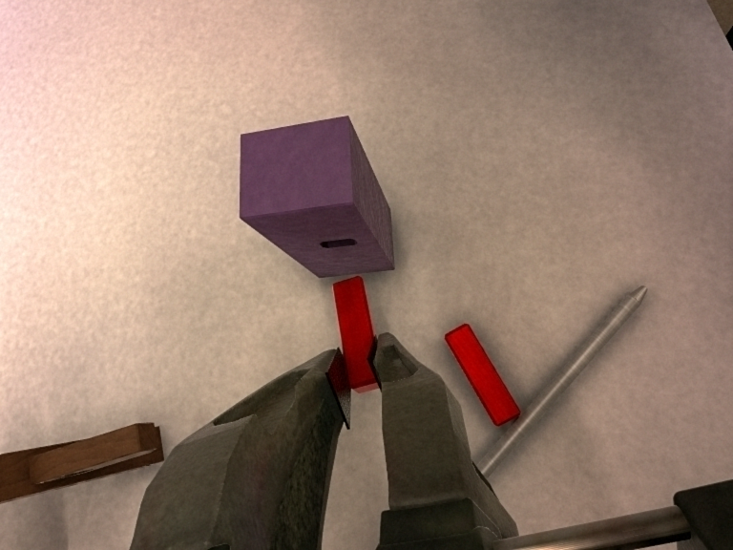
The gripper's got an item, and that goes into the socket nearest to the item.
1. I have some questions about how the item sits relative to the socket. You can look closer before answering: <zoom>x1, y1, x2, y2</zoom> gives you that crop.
<zoom>240, 230, 440, 430</zoom>
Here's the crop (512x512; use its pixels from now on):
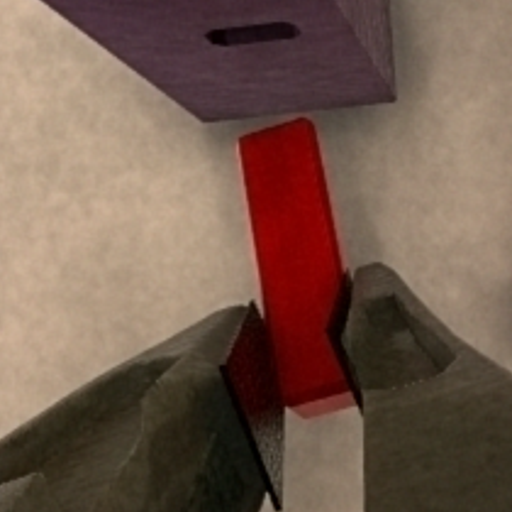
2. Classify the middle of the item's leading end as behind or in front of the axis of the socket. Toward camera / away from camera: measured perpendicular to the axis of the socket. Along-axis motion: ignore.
Behind
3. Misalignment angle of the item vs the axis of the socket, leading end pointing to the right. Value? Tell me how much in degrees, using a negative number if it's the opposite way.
-8
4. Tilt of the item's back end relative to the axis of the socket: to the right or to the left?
Right
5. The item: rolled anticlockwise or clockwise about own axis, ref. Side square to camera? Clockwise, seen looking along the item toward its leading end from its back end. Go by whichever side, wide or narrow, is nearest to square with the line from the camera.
Anticlockwise
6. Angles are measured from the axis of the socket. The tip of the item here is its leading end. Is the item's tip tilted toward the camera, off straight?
No.
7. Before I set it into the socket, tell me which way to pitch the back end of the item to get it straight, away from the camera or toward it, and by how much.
Away from the camera by 14°
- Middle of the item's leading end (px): (274, 128)
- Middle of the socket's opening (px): (252, 34)
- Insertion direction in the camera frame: [-0.05, -0.97, 0.25]
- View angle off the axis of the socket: 71°
